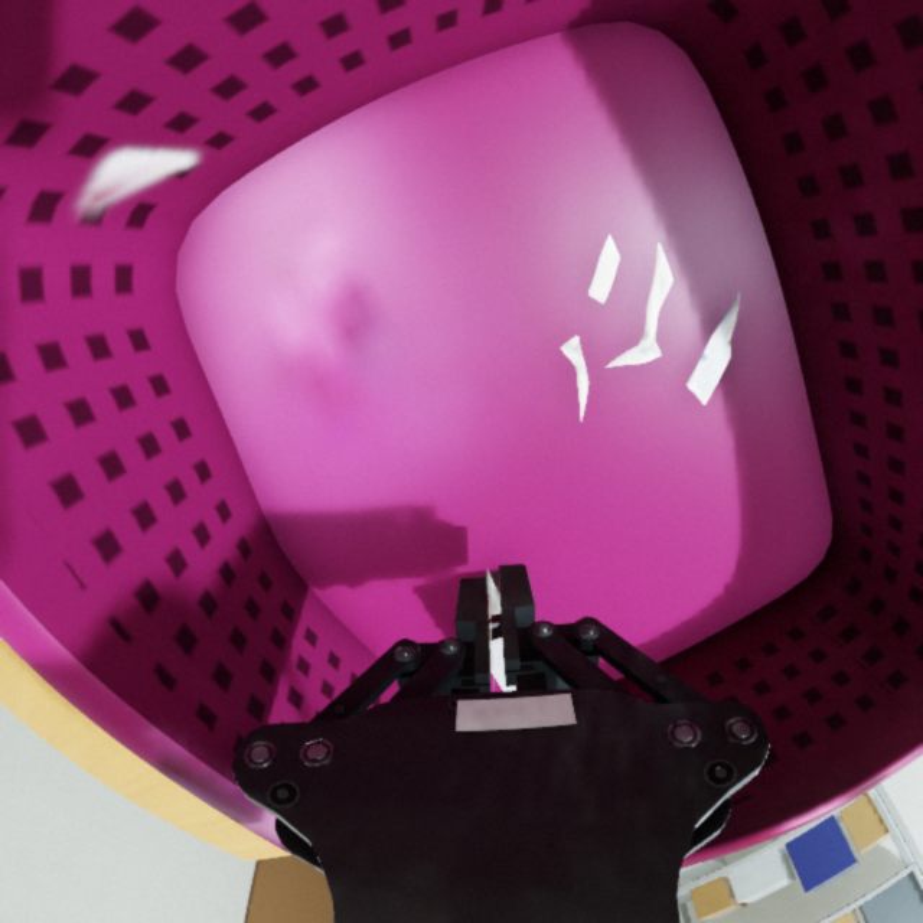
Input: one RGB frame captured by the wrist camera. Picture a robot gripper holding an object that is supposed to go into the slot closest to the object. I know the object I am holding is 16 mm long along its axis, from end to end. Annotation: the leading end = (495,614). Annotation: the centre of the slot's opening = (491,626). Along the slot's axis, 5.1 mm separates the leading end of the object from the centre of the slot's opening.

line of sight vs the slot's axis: 48°
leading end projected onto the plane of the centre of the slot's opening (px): (502,626)
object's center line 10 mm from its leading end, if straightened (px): (482,590)

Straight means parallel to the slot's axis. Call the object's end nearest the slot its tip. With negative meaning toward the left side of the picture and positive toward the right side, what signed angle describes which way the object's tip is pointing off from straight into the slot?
-15°

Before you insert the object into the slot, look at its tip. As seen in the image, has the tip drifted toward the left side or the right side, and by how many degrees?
The left side, 15 degrees

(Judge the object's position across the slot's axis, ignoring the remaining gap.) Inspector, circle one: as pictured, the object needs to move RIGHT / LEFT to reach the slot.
Left

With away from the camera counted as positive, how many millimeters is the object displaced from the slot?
-2.2 mm
